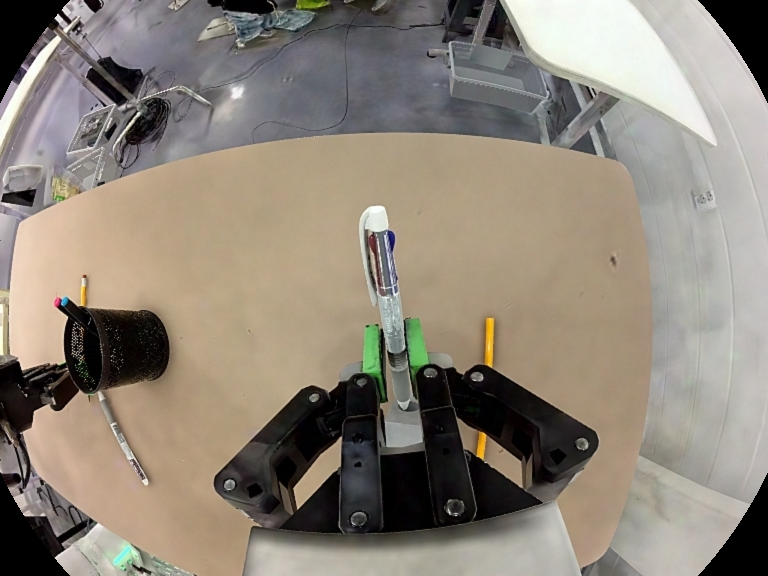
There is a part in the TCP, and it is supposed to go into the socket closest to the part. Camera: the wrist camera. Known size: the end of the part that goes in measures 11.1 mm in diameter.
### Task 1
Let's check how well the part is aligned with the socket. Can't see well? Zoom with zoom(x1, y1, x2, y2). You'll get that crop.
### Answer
zoom(360, 340, 460, 440)
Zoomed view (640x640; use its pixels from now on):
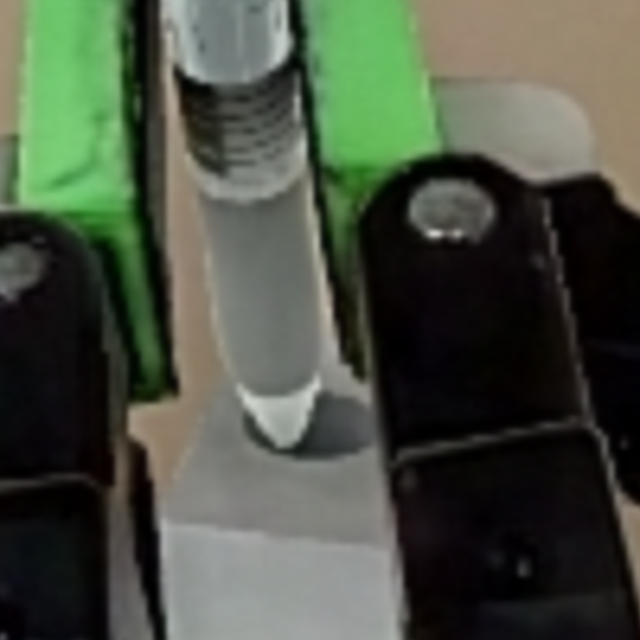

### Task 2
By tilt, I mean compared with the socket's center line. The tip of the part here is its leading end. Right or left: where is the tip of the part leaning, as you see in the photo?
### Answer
right

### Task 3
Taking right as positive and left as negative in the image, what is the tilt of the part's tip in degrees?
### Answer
4.9°

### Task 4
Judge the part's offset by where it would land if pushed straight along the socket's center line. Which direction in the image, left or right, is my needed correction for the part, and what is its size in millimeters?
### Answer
Right, 2.9 mm

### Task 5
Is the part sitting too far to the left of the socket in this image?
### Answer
Yes

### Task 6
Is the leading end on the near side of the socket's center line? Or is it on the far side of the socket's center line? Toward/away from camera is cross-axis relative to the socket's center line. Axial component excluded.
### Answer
Near side

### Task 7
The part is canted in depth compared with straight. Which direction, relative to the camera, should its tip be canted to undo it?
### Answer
Toward the camera

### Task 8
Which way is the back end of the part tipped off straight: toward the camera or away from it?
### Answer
The back end is tipped toward the camera.
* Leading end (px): (285, 434)
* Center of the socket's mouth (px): (312, 424)
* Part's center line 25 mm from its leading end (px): (268, 311)
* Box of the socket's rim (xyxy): [242, 391, 382, 459]
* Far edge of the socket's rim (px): (313, 391)
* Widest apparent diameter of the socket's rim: 140 px
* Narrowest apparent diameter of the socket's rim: 67 px
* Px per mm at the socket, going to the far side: 4.3
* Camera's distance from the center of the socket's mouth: 21.9 cm
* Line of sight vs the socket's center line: 60.4°
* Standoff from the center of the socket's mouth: 2.4 mm
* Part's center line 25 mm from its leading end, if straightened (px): (294, 231)
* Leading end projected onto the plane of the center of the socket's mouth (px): (285, 453)
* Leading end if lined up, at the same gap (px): (313, 406)
